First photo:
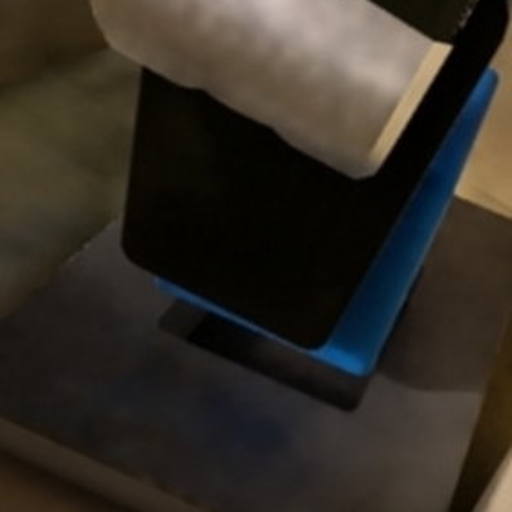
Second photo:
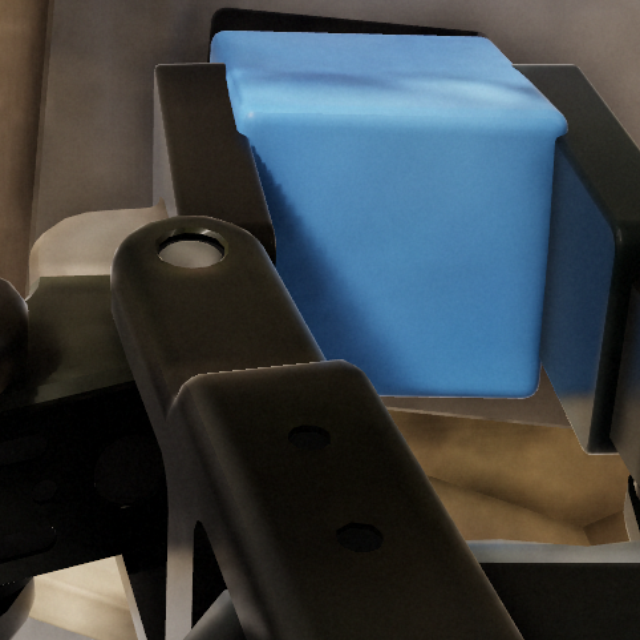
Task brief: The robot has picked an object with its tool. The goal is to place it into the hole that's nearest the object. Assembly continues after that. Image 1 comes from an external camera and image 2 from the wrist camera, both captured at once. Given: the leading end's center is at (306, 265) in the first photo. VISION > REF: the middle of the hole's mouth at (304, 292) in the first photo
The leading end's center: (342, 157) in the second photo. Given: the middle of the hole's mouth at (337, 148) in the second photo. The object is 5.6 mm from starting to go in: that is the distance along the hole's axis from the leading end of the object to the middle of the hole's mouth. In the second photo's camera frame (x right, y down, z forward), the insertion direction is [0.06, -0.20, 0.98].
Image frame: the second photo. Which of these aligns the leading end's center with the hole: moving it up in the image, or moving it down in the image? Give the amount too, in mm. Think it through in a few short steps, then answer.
Leading end at (342, 157), hole at (337, 148)
Gap along the axis ≈ 5.6 mm
Pushed straight in, it lands at (338, 145)
Its miss has a component of 2.8 px up in the image
Scale that way ≈ 8.95 px/mm
Offset = 2.8 / 8.95 = 0.3 mm
Answer: 0.3 mm down
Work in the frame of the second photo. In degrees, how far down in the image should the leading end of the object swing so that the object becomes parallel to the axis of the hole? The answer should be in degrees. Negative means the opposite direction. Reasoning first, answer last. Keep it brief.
Leading end at (342, 157)
20 mm back along its center line: (376, 224)
If it were straight, that would be at (357, 207)
The difference has a component of 16.9 px down in the image
At about 10.23 px/mm, that's 16.9 / 10.23 = 1.7 mm
Its rear end leans asin(1.7 / 20) = 5° that way, so its leading end points up in the image
Answer: 5
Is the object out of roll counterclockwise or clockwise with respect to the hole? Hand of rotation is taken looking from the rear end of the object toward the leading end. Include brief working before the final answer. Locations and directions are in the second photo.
Across its leading end, its midline runs from (203, 154) to (479, 160)
Matched to the hole, that would run from (204, 147) to (478, 167)
So it's rolled about 3° counterclockwise
Answer: Counterclockwise
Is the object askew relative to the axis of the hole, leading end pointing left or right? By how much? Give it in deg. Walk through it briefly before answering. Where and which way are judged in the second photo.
Leading end at (342, 157)
20 mm back along its center line: (376, 224)
If it were straight, that would be at (357, 207)
The difference has a component of 20.0 px right
At about 10.64 px/mm, that's 20.0 / 10.64 = 1.9 mm
Its rear end leans asin(1.9 / 20) = 5° that way, so its leading end points left
Answer: 5° left
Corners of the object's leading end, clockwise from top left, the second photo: (210, 26), (492, 33), (467, 282), (197, 277)
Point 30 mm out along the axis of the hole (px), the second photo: (359, 223)
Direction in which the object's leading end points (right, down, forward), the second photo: [-0.04, -0.28, 0.96]
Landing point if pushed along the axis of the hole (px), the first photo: (303, 291)
